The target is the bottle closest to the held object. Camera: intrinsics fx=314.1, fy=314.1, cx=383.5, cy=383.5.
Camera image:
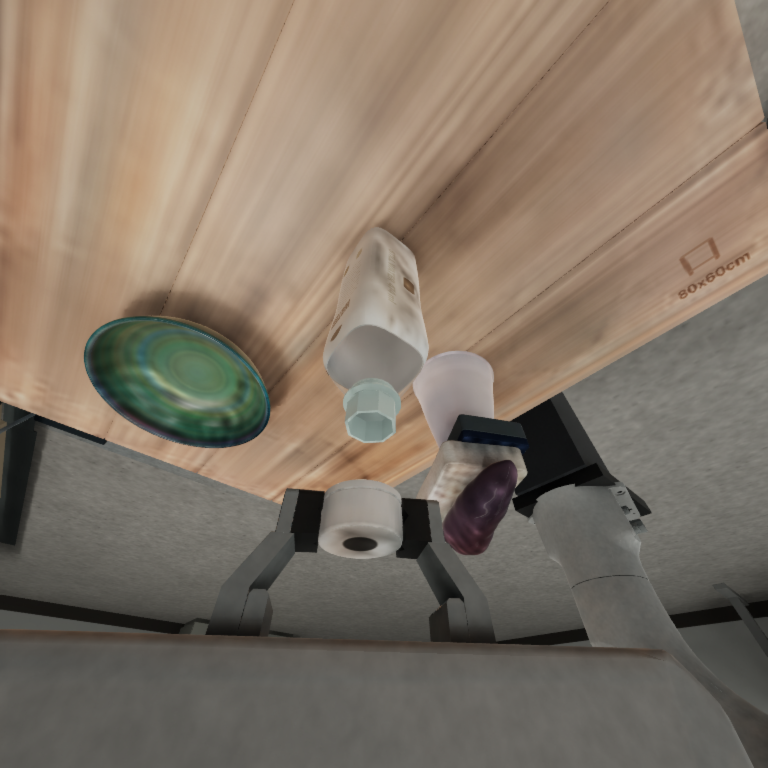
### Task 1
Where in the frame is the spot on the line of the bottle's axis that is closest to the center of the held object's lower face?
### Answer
(366, 499)

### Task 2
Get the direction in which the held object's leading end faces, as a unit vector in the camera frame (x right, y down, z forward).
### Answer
[0.00, -0.67, 0.74]

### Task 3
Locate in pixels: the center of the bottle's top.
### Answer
(370, 427)

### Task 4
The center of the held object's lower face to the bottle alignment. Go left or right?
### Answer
Right

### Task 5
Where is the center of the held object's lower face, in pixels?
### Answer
(362, 499)

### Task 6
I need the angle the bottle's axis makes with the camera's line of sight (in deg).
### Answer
50.2

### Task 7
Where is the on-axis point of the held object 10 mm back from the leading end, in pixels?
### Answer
(361, 524)

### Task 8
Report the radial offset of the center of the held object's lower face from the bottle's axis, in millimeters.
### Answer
2
